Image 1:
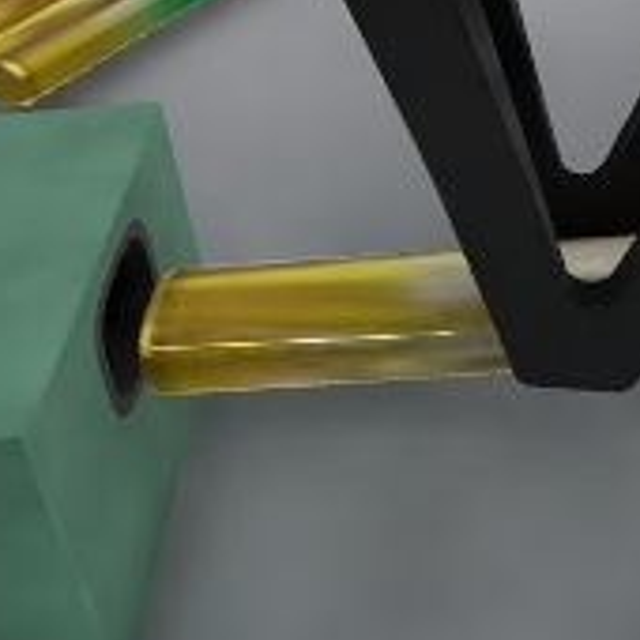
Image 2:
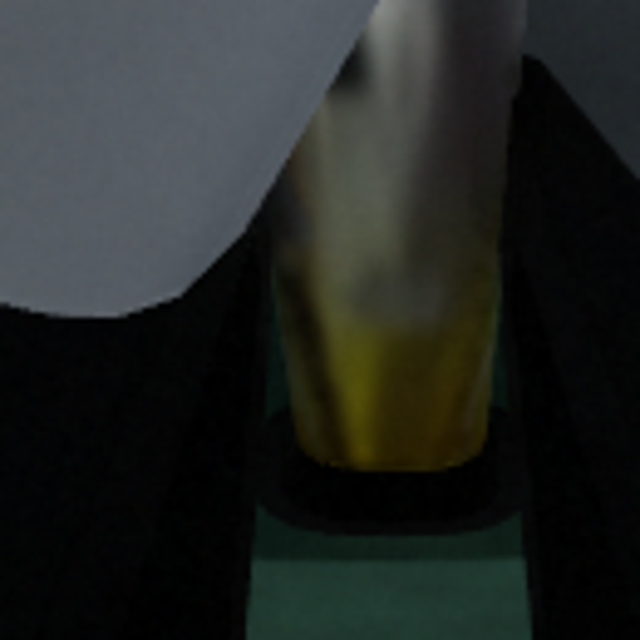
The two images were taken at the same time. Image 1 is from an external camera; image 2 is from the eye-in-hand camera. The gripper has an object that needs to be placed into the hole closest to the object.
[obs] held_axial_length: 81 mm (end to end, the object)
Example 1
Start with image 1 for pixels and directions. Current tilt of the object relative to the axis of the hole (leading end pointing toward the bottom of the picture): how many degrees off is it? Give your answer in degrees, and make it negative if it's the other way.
0
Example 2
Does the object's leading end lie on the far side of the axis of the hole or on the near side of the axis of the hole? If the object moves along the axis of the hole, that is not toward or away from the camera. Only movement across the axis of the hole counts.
Far side
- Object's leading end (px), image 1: [154, 331]
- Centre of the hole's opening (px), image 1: [131, 315]
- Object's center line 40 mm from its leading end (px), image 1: [458, 310]
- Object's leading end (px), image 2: [391, 434]
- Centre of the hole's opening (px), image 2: [391, 464]
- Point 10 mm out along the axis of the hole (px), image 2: [388, 427]
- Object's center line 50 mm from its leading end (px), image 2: [384, 189]
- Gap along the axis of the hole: 2.5 mm
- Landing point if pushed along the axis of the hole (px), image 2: [392, 443]
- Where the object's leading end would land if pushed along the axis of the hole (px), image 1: [136, 332]
